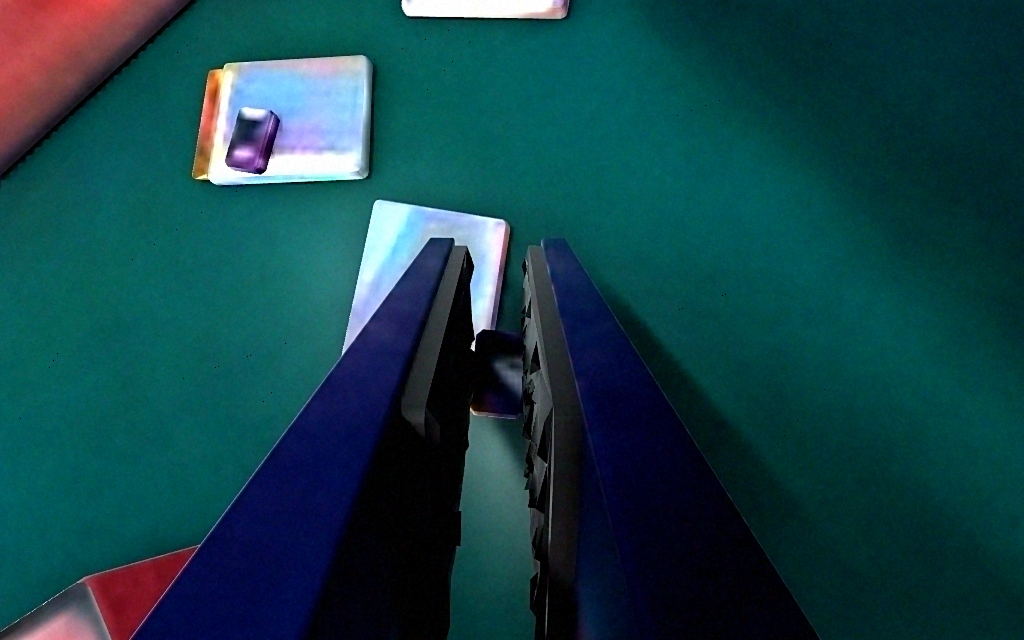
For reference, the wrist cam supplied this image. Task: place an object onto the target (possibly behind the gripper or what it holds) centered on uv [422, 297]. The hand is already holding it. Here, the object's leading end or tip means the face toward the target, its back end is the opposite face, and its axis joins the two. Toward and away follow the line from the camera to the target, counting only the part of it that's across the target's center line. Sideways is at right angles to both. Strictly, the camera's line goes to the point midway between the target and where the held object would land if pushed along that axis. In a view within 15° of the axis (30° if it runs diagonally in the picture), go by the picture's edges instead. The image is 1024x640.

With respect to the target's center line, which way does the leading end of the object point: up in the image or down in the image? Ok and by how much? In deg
6.7 degrees down

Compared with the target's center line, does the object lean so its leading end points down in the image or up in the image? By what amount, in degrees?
6.7 degrees down

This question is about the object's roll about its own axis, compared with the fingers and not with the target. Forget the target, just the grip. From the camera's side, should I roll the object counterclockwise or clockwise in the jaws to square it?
counterclockwise

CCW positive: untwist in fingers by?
+5.6°

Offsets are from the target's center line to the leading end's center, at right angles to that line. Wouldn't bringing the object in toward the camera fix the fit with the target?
No

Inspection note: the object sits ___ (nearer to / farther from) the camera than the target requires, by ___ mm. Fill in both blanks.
Nearer to, 24 mm

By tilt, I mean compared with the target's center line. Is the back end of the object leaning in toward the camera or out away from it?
toward

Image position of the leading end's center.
[499, 374]

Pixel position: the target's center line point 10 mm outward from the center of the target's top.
[404, 286]

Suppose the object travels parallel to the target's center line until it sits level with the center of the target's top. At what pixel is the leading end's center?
[514, 381]
